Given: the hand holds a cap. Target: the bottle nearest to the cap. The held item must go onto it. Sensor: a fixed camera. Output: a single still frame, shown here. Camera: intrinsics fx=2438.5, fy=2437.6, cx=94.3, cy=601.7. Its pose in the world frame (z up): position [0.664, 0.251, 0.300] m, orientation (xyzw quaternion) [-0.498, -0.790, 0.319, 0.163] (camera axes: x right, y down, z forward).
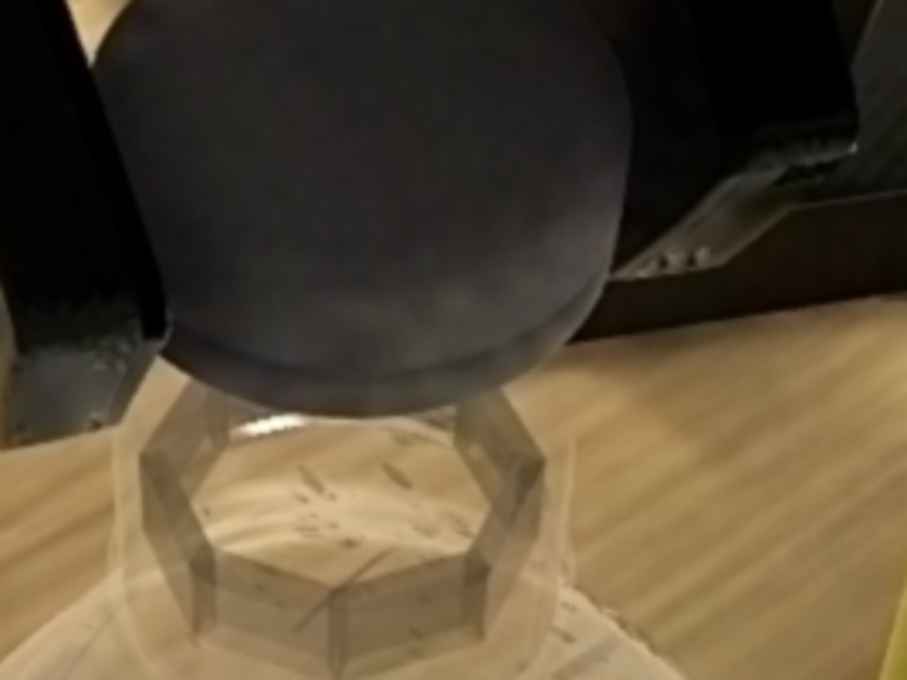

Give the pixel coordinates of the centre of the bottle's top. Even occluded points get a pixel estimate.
(341, 457)
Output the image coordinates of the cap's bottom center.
(346, 223)
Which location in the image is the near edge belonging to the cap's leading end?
(340, 425)
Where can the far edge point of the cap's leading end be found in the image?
(350, 44)
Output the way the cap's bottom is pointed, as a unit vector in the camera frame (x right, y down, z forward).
[0.03, 0.58, 0.81]
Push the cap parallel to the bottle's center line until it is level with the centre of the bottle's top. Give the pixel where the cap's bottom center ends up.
(342, 396)
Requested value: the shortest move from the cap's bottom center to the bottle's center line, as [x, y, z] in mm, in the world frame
[4.3, 1.7, 0.0]
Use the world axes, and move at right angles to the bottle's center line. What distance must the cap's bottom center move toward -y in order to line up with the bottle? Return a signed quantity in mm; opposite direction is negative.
-1.7
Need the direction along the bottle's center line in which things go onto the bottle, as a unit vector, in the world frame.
[0.00, 0.00, -1.00]
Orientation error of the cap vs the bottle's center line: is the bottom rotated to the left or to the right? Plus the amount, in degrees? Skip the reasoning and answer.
left, 2 deg
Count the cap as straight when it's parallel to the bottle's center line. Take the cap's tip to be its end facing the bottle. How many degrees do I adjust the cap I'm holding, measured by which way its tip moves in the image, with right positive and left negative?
2°
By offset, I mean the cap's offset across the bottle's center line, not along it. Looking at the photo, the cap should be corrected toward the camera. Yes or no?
Yes
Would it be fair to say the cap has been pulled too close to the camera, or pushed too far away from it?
pushed
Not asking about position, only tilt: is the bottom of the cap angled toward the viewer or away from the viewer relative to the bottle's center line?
away
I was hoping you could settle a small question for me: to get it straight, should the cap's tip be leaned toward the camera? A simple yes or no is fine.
Yes
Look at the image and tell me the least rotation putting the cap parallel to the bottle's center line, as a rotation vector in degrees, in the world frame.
[5, -5, 0]
